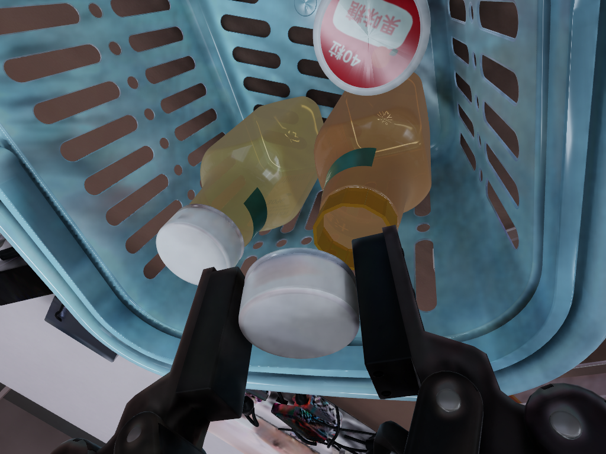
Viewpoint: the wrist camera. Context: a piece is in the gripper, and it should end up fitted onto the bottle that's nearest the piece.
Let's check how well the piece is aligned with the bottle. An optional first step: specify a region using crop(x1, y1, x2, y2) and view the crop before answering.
crop(230, 170, 450, 390)
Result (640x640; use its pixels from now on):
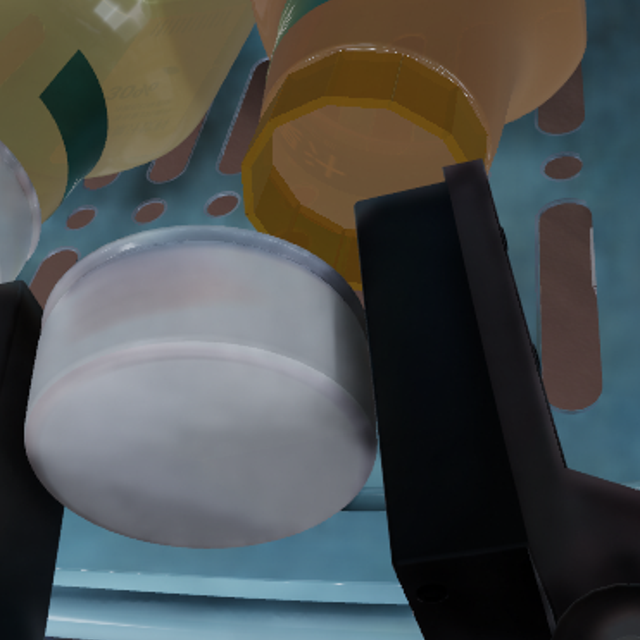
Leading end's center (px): (204, 339)
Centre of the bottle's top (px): (357, 200)
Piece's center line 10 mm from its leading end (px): (202, 408)
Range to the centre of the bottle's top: 14.1 cm
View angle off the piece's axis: 49.9 degrees
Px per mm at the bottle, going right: 7.4
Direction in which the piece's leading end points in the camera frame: [0.03, -0.65, 0.76]
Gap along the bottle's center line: 27.0 mm
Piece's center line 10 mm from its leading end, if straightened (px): (180, 400)
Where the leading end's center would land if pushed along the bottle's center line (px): (256, 208)
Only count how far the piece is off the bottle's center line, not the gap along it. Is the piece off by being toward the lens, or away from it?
Away from the lens, 6.8 mm.
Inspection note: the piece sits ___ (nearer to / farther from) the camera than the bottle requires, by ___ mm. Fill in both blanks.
Farther from, 6.8 mm
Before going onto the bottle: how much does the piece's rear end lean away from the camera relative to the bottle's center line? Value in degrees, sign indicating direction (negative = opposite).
2.5
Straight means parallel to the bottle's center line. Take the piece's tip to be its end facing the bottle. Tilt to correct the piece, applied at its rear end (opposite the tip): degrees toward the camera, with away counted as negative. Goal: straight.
2.5°
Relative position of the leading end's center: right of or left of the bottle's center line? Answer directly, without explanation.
Left
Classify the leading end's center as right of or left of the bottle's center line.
Left
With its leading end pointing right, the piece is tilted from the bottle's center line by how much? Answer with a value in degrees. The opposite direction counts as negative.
-14.5
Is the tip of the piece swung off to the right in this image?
No.
